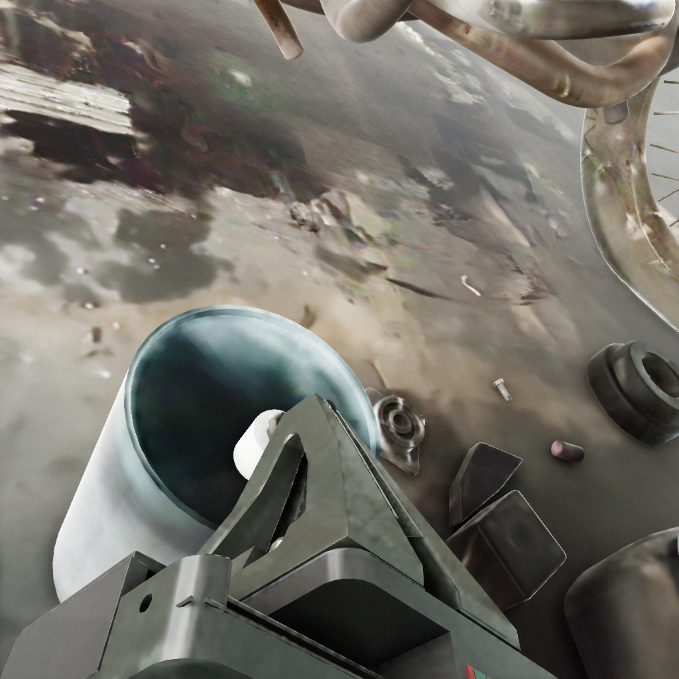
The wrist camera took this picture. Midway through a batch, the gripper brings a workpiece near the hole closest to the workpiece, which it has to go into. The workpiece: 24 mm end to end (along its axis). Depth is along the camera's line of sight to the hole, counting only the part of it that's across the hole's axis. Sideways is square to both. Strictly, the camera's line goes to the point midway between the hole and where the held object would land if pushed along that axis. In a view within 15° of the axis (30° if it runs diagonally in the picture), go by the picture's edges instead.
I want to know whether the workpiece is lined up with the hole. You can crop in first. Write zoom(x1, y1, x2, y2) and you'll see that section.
zoom(230, 380, 330, 480)
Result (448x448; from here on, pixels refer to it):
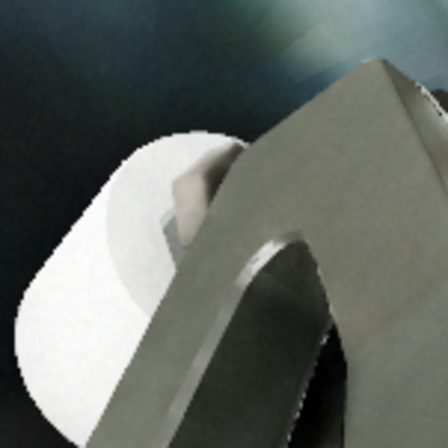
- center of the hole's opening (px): [224, 243]
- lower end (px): [214, 215]
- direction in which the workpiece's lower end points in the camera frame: [-0.69, 0.34, 0.64]
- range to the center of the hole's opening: 19.6 cm
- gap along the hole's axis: 3.2 mm
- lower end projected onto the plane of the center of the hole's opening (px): [197, 236]
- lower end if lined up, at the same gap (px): [242, 222]
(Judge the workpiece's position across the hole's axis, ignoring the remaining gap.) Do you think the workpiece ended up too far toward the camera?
Yes
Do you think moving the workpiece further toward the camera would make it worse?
Yes
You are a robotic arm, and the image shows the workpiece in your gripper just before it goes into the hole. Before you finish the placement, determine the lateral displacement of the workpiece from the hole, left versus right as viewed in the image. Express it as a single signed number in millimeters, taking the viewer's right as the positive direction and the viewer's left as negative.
-1.8 mm
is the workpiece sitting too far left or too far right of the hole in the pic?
too far left
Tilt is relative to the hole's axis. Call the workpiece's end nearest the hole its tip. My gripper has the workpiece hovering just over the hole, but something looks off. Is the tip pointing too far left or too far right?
Too far left.
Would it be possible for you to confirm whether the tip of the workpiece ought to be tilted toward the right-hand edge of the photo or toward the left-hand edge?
It ought to be tilted toward the right-hand edge.
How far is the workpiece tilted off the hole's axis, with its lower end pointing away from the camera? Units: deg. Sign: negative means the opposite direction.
0
